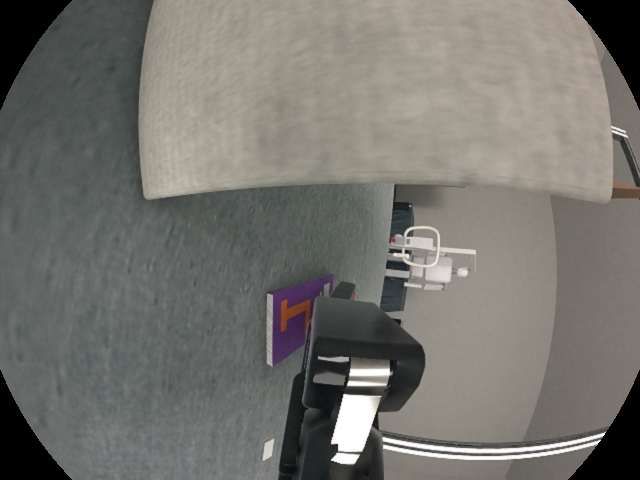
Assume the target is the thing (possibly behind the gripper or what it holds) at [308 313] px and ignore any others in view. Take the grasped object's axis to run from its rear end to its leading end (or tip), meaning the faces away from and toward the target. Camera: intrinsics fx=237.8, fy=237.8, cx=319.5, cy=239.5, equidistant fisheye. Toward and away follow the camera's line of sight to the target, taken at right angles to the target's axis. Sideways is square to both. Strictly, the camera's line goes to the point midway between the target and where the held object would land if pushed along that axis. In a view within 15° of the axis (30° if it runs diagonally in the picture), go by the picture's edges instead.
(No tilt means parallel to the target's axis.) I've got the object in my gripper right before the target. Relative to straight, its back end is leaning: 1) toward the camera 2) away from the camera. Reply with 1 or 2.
2

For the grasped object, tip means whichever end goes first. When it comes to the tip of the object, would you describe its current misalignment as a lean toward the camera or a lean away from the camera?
Toward

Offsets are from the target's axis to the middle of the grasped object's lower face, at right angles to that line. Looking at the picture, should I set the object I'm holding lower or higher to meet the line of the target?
higher

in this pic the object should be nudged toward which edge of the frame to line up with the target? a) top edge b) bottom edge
a

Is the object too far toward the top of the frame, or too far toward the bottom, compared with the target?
Too far toward the bottom

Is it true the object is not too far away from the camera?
Yes

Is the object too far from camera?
No

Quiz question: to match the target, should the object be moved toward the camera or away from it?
Away from it
